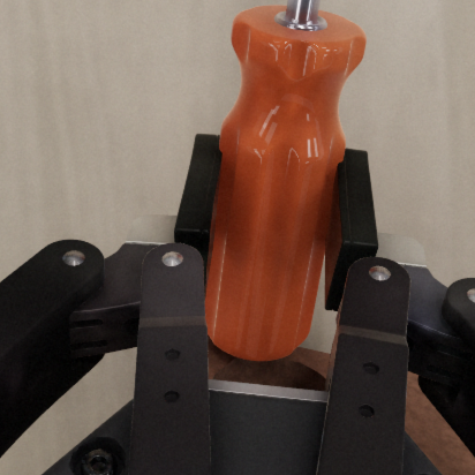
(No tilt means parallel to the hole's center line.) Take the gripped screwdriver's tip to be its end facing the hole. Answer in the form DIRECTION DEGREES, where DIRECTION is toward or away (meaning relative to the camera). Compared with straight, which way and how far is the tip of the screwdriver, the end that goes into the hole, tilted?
away 5
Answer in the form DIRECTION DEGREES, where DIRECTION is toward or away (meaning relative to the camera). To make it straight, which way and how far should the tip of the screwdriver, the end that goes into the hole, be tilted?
toward 5
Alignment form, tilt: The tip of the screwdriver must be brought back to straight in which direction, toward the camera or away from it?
The tip must be brought back 5° toward the camera.
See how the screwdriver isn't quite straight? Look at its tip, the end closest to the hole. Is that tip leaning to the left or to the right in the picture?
Right
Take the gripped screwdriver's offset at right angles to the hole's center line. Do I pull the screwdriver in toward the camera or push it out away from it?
Pull it in toward the camera, 17 mm.
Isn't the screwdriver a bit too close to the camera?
No
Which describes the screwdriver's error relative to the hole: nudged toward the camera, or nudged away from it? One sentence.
It's nudged away from the camera.
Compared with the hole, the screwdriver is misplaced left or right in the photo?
Left
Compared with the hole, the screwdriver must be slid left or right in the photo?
Right
